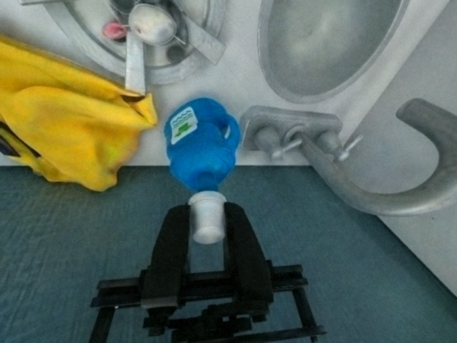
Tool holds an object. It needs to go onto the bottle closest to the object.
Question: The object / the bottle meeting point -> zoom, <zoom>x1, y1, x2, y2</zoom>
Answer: <zoom>150, 160, 250, 260</zoom>
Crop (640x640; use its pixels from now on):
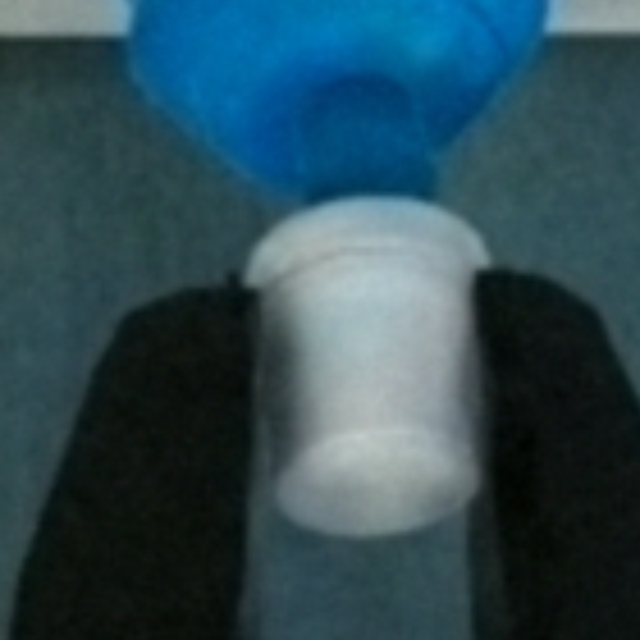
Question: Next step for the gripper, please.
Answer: Tilt the object's tail end 6° right, pivoting on its leading end. Shift the object 2 mm right and 3 mm away from the camera. Then slide it straight on.
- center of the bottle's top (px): (372, 195)
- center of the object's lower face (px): (369, 271)
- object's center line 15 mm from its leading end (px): (374, 399)
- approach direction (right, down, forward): [-0.23, -0.67, 0.71]
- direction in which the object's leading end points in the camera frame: [-0.12, -0.68, 0.72]
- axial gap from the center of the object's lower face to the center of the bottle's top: 12 mm
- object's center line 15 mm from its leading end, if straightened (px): (392, 396)
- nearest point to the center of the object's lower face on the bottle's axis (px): (389, 282)
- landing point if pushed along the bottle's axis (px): (352, 183)
